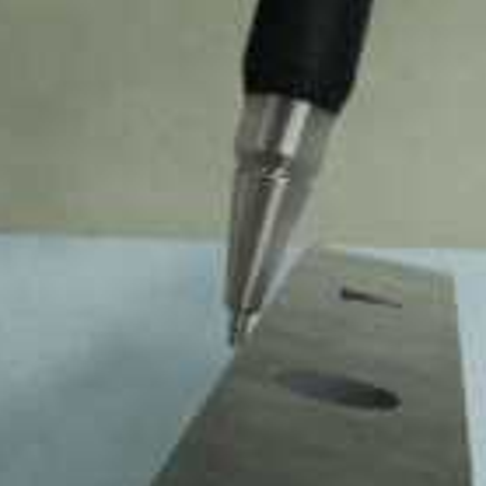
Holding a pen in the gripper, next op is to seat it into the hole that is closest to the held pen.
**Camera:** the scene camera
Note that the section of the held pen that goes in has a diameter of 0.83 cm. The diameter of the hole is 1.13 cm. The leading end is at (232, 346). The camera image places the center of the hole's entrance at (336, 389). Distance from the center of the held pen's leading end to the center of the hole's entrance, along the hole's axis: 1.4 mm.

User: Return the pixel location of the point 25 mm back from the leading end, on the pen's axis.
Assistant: (297, 75)
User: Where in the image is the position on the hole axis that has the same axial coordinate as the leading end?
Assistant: (339, 374)
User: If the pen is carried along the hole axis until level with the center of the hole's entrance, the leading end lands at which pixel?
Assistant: (229, 361)
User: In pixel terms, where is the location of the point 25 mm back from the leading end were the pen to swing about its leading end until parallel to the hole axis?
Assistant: (289, 68)
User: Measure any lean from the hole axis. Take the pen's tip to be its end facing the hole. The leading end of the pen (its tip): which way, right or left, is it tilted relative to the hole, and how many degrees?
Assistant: Left, 2°
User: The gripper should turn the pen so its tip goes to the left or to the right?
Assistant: So the tip goes to the right.
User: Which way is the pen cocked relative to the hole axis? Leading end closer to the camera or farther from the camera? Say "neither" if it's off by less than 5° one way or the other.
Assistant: closer
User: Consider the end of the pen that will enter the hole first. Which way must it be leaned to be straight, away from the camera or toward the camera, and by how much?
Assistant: Away from the camera, 13°
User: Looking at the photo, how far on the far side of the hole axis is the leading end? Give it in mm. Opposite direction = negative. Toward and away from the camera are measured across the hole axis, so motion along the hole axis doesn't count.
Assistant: 2.2
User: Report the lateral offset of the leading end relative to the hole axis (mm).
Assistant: 9.9 mm
